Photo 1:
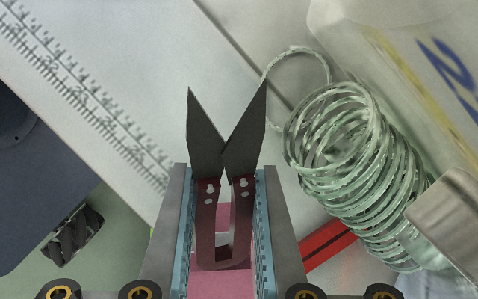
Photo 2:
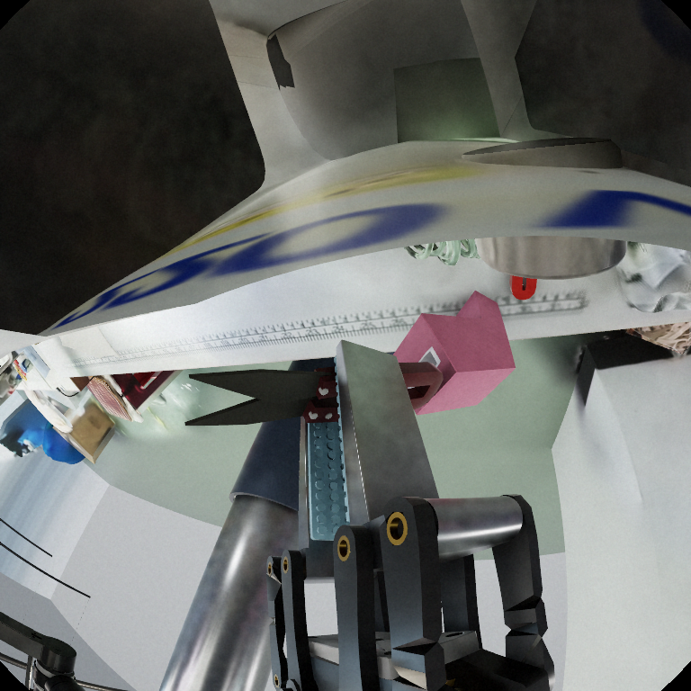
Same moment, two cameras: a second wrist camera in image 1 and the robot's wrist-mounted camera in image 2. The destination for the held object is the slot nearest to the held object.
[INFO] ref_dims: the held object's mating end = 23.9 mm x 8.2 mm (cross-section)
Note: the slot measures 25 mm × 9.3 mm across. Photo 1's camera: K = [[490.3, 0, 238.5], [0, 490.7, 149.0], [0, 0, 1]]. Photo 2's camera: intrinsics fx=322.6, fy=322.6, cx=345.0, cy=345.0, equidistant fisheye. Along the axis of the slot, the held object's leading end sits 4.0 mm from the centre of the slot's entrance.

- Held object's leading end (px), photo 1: [221, 261]
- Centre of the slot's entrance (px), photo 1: [208, 242]
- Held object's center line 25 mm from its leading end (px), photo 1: [222, 234]
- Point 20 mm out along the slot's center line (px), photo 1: [203, 218]
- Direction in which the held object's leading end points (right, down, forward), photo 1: [-0.05, 0.62, 0.78]
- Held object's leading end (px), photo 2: [433, 385]
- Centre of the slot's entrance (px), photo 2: [421, 372]
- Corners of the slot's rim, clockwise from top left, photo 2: [429, 350], [437, 364], [413, 392], [406, 379]
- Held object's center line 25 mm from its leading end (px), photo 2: [397, 389]
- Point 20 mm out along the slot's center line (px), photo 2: [391, 373]
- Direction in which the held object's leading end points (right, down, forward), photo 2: [0.81, 0.02, 0.58]
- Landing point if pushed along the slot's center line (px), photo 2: [438, 384]
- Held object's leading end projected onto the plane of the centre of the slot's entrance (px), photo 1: [222, 265]

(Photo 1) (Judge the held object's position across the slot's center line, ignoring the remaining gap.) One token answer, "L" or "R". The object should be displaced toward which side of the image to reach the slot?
L

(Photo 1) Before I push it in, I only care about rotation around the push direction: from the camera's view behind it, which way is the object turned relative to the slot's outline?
Counterclockwise

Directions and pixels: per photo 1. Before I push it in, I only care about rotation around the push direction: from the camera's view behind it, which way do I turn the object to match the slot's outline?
Clockwise

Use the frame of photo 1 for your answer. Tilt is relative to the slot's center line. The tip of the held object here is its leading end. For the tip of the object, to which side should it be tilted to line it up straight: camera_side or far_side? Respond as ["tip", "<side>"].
["tip", "camera_side"]

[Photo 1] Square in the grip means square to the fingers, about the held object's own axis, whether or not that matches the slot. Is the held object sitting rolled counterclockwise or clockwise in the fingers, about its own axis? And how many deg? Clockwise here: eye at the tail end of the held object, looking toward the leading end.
14.3° counterclockwise

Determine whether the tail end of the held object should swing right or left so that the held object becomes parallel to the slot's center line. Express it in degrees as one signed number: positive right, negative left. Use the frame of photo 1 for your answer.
-5.3

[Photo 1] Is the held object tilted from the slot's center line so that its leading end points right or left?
Left

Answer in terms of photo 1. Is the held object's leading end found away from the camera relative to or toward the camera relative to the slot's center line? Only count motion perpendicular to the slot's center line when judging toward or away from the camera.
Toward

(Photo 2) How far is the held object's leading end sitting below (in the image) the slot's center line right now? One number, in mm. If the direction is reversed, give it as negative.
7.1

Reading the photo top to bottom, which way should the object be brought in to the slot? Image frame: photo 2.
Toward the top
